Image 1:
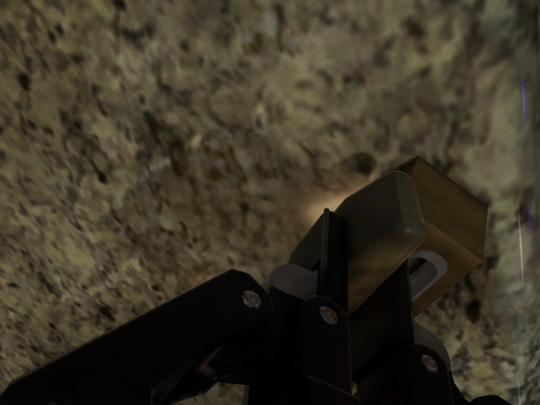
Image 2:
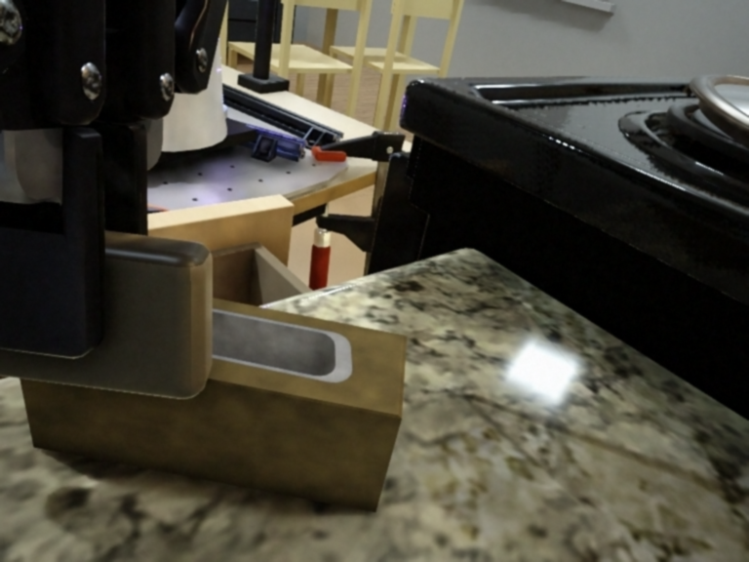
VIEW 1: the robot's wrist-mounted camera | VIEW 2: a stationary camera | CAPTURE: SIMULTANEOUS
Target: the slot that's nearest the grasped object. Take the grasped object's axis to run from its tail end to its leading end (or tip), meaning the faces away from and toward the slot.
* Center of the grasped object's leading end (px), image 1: (342, 229)
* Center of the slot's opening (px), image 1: (368, 305)
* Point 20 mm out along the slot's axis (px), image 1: (354, 347)
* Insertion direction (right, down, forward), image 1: [0.33, -0.50, 0.80]
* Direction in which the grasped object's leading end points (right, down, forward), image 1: [0.08, -0.57, 0.82]
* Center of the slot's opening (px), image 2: (218, 333)
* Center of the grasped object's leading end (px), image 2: (69, 371)
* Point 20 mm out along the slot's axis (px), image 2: (221, 259)
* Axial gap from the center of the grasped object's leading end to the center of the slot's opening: 3.6 mm
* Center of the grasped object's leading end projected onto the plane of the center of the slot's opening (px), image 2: (71, 385)
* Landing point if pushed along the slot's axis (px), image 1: (344, 223)

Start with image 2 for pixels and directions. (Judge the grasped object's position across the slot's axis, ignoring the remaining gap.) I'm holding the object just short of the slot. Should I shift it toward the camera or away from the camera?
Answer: I should shift it away from the camera.

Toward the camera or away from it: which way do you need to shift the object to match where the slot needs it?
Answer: Away

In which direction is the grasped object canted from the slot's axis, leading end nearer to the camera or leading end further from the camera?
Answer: Nearer

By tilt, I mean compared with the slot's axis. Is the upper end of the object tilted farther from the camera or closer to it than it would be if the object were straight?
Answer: farther
